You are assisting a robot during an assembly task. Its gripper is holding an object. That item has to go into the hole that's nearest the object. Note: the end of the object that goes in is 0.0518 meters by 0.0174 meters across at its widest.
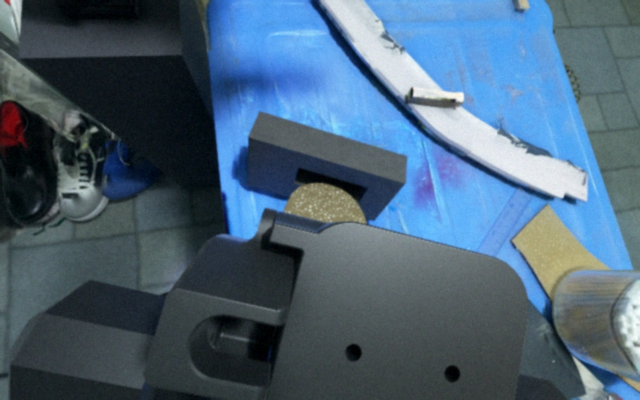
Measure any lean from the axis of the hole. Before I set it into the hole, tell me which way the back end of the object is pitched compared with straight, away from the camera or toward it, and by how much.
Toward the camera by 4°
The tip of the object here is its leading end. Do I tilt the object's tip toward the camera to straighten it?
Yes.
